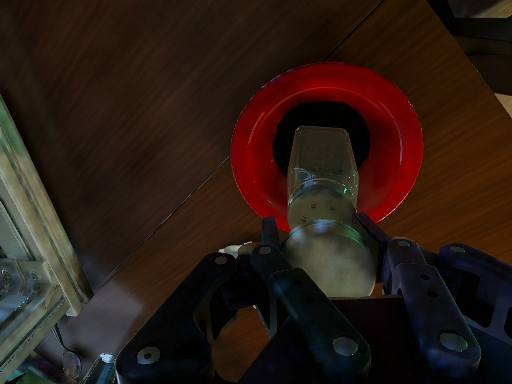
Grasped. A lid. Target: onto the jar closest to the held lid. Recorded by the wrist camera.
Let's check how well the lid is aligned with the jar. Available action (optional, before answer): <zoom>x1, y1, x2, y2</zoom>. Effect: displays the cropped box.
<zoom>280, 160, 450, 330</zoom>
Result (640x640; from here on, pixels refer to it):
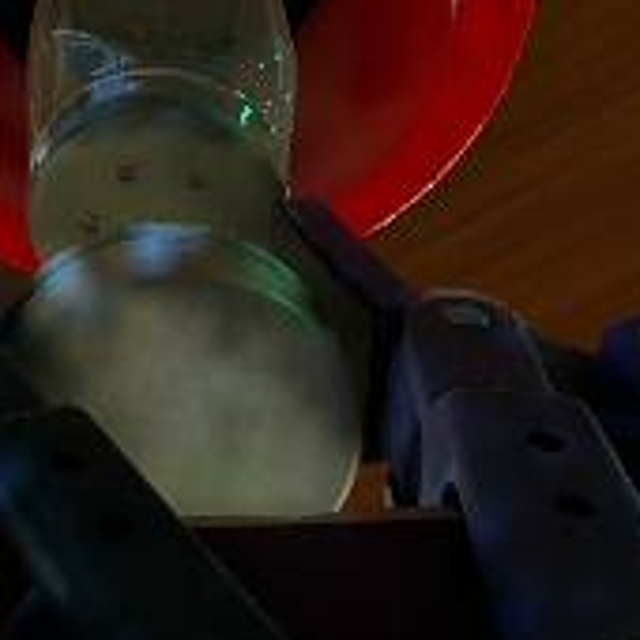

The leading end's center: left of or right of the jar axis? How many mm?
0.3 mm left

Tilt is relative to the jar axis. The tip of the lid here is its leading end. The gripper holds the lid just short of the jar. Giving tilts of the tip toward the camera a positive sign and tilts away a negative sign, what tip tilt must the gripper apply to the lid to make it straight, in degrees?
+8.9°

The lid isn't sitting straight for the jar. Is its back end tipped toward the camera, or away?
Toward

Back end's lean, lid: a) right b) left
a
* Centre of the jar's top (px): (156, 228)
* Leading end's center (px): (164, 387)
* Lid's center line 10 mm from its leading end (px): (183, 432)
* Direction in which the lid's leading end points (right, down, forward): [0.00, -0.32, 0.95]
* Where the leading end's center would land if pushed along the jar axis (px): (155, 229)
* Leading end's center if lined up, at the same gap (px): (167, 386)
